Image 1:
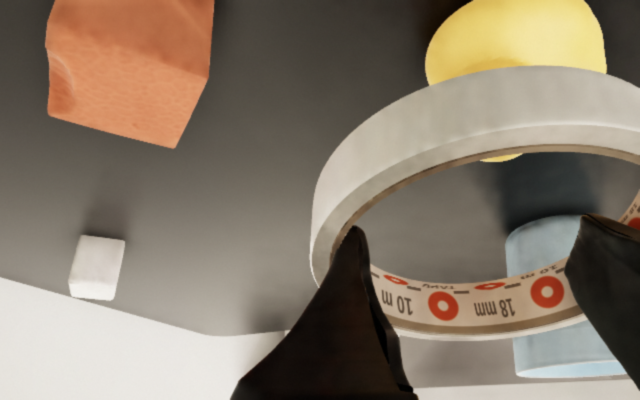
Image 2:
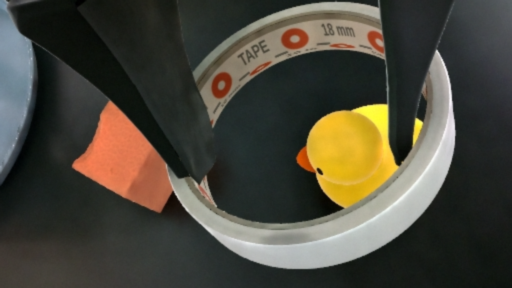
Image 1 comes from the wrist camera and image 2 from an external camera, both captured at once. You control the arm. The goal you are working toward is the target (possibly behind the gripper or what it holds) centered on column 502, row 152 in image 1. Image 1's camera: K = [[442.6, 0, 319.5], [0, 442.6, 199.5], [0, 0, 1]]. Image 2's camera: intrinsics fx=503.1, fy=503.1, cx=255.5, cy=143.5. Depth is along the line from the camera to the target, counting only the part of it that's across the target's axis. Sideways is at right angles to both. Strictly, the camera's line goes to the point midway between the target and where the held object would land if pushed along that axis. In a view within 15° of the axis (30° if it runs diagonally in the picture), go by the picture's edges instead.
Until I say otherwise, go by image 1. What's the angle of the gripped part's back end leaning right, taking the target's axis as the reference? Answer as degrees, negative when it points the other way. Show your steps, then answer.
Leading end at (478,209)
10 mm back along its center line: (487,240)
If it were straight, that would be at (486,244)
The difference has a component of 2.2 px right
At about 4.16 px/mm, that's 2.2 / 4.16 = 0.5 mm
Its back end leans asin(0.5 / 10) = 3° that way, so its leading end points left
So: 3
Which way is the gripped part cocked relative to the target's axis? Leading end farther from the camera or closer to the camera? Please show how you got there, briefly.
Leading end at (478,209)
10 mm back along its center line: (487,240)
If it were straight, that would be at (486,244)
The difference has a component of 3.1 px closer to the camera
At about 1.39 px/mm, that's 3.1 / 1.39 = 2.2 mm
Its back end leans asin(2.2 / 10) = 13° that way, so its leading end points farther from the camera
So: Farther
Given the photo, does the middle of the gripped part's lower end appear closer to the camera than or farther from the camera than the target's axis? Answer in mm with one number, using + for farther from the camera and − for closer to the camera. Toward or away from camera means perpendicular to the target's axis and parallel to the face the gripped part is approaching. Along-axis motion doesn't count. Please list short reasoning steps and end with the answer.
Image 1: leading end at (478,209), target at (502,152)
Image 2: leading end at (309,138), target at (338,135)
Let g be the gap along the axis, d the offset away from image 1's camera, and s the offset to the right in image 1
s ≈ -8.9 mm
In image 1 it looks 13.4 mm out along the axis: 0.86 g + 0.51 d + 0.02 s = 13.4
In image 2 it looks 3.5 mm out along the axis: 0.39 g - 0.92 d + 0.04 s = 3.5
Solving: g = 14.6 mm, d = 2.0 mm
So: 2.0
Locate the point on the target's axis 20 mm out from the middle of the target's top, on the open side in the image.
(518,219)
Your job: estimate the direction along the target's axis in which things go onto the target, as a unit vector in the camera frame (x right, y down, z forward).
[-0.02, -0.89, 0.46]
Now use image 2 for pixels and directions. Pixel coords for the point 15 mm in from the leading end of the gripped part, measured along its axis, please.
(296,112)
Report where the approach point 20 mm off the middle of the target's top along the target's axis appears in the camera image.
(327,114)
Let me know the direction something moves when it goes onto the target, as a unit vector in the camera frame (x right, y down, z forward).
[0.32, 0.33, 0.89]
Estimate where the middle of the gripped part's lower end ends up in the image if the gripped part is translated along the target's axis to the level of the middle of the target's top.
(319,152)
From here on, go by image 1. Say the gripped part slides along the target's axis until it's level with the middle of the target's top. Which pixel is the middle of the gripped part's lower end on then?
(469,163)
